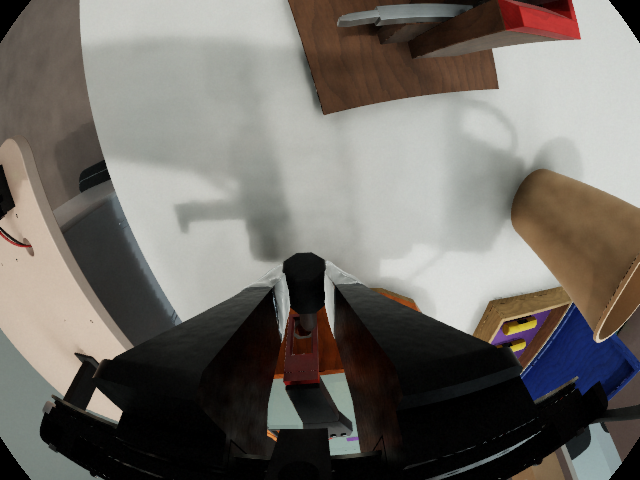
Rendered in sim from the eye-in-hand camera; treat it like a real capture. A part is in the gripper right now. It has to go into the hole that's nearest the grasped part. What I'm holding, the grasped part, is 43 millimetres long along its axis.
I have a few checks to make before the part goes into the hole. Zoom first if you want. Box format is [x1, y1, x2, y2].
[270, 260, 370, 360]
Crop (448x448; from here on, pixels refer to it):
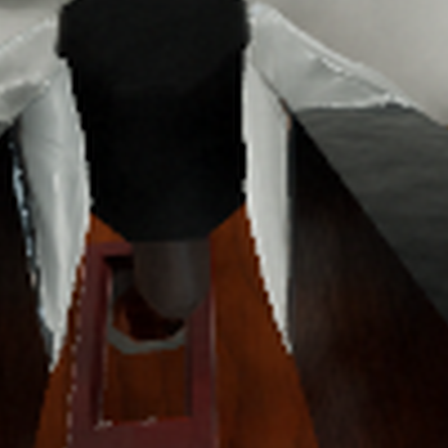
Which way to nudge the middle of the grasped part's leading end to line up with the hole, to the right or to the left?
Left
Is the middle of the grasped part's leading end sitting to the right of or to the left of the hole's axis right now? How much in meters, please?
Right, 0.005 m
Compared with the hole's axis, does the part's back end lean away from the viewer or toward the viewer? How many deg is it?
Toward, 9 degrees
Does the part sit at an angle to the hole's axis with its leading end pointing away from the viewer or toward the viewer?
Away
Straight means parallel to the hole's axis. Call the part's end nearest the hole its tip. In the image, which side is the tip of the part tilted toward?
Left
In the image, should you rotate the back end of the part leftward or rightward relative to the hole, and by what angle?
Leftward, 7°
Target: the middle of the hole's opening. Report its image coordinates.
(143, 333)
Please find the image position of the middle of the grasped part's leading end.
(176, 302)
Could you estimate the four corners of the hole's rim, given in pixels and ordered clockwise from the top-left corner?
(106, 261), (187, 251), (186, 413), (94, 423)
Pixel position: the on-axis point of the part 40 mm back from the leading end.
(154, 43)
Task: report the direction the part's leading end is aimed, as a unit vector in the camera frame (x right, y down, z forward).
[0.02, 0.81, 0.59]
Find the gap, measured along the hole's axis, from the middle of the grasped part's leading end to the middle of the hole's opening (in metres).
0.004 m
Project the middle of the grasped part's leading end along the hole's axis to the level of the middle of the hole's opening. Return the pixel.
(183, 324)
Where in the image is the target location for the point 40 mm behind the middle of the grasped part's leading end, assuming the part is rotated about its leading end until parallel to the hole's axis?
(84, 19)
